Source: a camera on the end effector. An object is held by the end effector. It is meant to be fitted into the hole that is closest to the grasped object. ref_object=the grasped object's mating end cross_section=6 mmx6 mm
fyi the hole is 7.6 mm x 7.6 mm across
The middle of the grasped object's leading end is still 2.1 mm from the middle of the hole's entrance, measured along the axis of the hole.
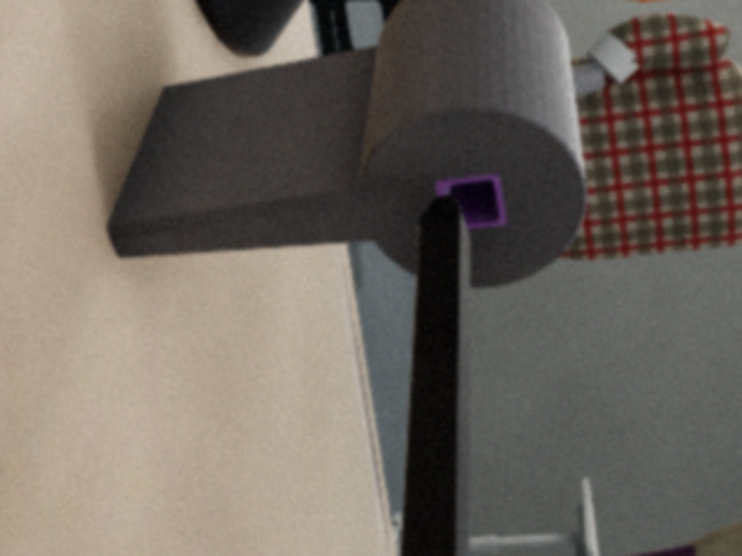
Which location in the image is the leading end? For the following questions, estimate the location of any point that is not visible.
[445, 202]
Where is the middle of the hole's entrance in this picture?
[471, 203]
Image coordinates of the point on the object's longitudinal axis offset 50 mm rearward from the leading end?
[437, 473]
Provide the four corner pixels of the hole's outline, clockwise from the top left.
[441, 185], [493, 179], [500, 220], [450, 226]
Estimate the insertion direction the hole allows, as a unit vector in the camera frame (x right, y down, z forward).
[0.10, -0.57, 0.82]
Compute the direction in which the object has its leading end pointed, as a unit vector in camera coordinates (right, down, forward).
[0.10, -0.59, 0.80]
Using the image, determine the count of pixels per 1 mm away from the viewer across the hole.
5.4
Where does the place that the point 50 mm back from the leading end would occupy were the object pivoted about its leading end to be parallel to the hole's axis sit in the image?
[436, 465]
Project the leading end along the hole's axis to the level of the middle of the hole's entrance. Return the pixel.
[446, 193]
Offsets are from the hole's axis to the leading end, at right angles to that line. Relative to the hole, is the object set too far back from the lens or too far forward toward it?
Too far forward toward the lens, 1.6 mm.
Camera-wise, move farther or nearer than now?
Farther
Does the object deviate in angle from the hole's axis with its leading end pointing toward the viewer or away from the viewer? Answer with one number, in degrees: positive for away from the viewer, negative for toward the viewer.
-1
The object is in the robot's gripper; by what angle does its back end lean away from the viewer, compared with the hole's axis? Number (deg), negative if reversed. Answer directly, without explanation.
1
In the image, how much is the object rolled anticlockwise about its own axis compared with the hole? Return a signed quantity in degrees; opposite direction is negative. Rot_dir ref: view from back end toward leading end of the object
6
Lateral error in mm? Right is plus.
-3.7 mm
